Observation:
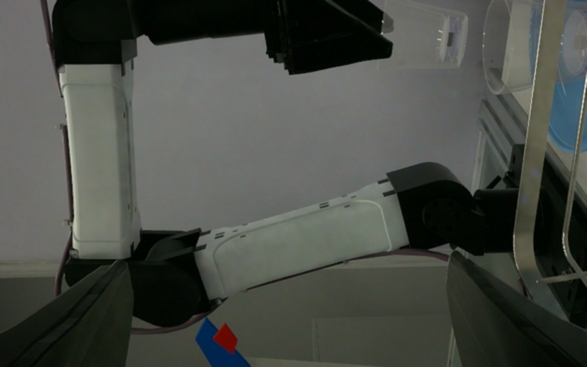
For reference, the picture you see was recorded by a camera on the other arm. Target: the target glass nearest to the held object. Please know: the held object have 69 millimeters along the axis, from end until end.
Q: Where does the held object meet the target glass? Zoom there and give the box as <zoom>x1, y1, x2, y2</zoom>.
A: <zoom>360, 0, 560, 200</zoom>
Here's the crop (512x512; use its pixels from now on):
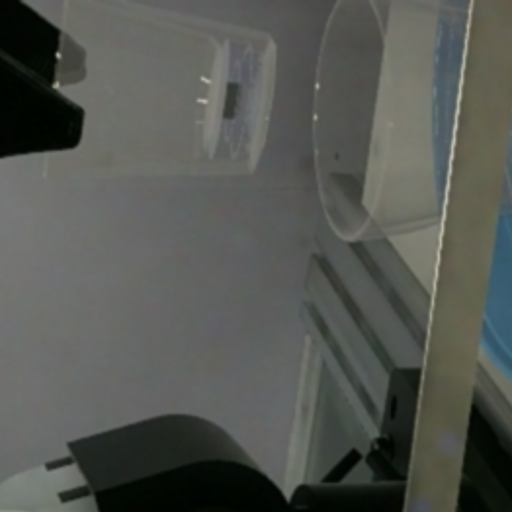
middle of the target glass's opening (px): x=349, y=115
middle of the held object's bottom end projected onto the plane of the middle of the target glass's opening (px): x=339, y=101
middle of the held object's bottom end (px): x=262, y=103
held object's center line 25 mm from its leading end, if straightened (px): x=187, y=106
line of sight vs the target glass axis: 73°
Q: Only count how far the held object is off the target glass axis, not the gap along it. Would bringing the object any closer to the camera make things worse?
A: No
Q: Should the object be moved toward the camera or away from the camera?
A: toward the camera
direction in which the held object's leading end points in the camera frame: [0.99, 0.12, -0.09]
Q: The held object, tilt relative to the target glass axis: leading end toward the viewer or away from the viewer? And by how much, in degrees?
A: 7° toward
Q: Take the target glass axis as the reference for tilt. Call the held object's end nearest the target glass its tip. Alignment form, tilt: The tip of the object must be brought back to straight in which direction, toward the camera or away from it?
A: The tip must be brought back 7° away from the camera.
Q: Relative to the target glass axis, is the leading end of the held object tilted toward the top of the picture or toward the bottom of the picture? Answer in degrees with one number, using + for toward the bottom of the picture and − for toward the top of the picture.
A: 7
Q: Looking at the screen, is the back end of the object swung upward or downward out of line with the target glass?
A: upward
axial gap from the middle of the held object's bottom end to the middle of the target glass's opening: 25.5 mm
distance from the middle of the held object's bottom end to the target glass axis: 11.9 mm
